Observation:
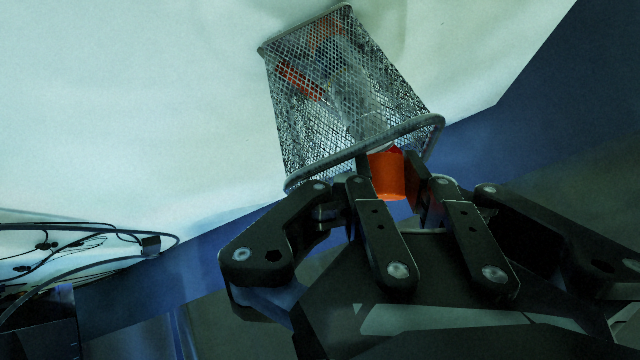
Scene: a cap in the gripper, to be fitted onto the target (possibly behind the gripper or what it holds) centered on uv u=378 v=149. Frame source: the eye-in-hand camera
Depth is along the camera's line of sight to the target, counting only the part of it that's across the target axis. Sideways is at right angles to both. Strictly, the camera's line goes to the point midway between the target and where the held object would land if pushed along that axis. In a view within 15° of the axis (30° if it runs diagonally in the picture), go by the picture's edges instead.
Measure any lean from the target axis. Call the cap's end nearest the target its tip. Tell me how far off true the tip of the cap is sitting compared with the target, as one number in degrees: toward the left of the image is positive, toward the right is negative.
-22°

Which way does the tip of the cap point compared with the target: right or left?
Right
